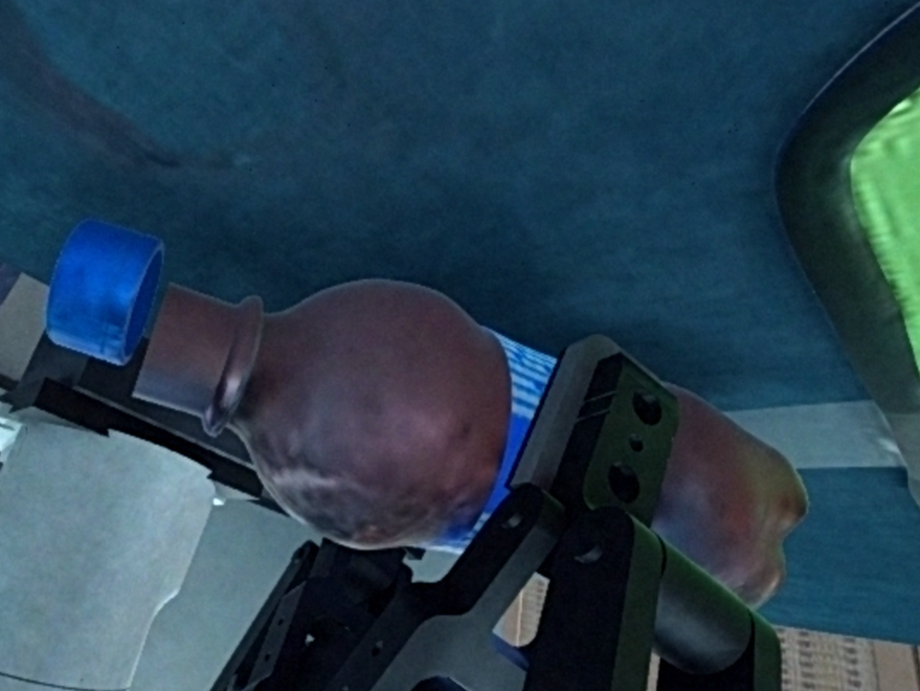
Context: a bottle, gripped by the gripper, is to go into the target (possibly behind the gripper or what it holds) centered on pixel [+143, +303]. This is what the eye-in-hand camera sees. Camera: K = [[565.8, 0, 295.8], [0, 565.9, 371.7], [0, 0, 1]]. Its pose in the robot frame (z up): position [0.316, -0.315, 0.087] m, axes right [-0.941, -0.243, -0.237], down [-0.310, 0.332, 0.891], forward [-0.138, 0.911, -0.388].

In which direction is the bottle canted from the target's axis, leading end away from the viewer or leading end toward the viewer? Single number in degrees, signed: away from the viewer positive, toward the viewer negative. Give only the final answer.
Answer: -5

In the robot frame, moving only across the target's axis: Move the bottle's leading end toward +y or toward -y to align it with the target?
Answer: +y

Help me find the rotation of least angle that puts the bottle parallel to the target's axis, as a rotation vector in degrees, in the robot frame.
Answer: [0, 2, 5]

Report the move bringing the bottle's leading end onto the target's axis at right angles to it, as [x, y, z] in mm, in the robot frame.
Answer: [0.0, 6.8, -10.5]

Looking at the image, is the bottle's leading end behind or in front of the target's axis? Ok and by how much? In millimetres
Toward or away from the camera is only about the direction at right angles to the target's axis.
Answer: Can't tell exactly from this view: somewhere between 13.0 mm in front and 1.0 mm in front. A closer look or another angle would help.
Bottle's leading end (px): [149, 338]
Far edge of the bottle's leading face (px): [151, 337]
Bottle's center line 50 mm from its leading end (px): [361, 408]
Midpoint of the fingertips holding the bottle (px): [507, 411]
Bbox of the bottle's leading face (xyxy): [129, 281, 167, 395]
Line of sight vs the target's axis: 82°
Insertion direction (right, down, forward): [-0.94, -0.31, -0.14]
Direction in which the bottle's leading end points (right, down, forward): [-0.92, -0.31, -0.23]
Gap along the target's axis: 4.8 mm
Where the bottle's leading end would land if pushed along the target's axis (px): [126, 331]
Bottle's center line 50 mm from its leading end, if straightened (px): [368, 409]
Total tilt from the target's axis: 5°
